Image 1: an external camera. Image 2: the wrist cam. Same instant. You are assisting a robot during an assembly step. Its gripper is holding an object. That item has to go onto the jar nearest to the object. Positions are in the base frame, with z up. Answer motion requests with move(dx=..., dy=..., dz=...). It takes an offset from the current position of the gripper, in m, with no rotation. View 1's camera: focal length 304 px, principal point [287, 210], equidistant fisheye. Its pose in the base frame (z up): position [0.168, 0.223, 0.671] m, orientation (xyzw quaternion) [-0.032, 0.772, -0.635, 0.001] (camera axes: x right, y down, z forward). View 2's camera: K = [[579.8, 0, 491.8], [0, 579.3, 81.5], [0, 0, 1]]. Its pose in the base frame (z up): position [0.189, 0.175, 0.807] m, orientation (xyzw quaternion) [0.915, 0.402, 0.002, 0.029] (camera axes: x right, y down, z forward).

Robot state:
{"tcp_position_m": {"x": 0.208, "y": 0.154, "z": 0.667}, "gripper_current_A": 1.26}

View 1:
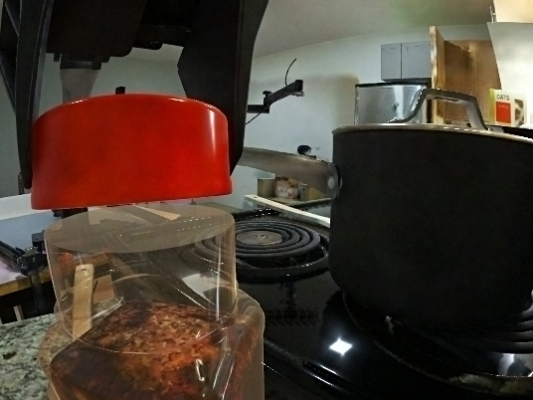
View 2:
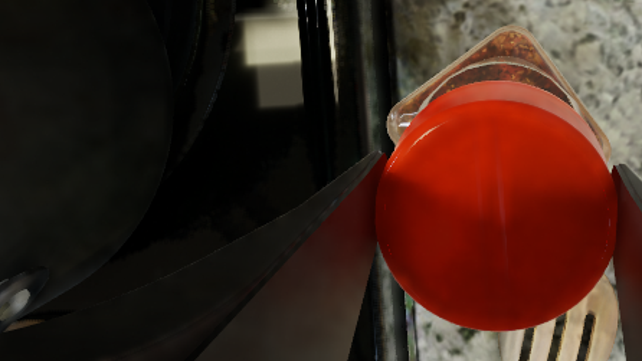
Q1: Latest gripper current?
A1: 1.26 A
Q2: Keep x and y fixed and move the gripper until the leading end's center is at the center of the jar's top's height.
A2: move(dx=0.000, dy=0.000, dz=-0.004)
